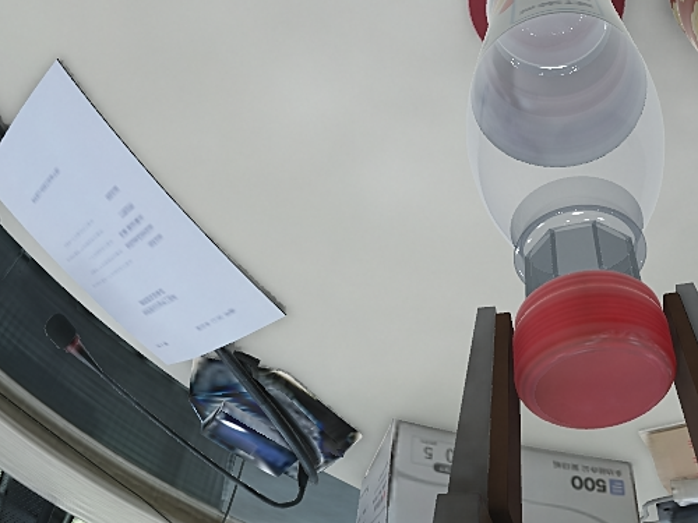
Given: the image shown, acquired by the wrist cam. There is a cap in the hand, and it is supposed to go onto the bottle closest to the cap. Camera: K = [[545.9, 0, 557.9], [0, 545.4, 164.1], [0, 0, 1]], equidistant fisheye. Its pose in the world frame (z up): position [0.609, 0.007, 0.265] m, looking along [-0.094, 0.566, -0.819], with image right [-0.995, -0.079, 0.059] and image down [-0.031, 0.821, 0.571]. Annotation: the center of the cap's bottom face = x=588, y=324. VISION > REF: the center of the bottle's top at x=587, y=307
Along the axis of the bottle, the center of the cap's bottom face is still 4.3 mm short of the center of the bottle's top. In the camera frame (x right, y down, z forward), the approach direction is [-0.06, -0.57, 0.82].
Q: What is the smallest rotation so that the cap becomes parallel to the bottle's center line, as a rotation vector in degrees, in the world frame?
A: [-6, -1, 0]

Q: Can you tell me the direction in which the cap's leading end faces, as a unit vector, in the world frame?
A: [-0.01, 0.10, -0.99]

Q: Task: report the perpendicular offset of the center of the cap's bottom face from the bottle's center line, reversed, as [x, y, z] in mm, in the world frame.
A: [0.0, -0.6, 0.0]

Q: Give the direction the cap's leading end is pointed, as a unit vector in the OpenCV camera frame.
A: [-0.06, -0.48, 0.87]

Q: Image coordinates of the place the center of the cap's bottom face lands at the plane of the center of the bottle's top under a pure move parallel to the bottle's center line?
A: x=587, y=309

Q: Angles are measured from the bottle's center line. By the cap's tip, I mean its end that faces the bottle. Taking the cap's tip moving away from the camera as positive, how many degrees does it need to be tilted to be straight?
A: -6.0°

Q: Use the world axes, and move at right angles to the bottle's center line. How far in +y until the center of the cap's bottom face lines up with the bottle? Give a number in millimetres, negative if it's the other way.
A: -0.6
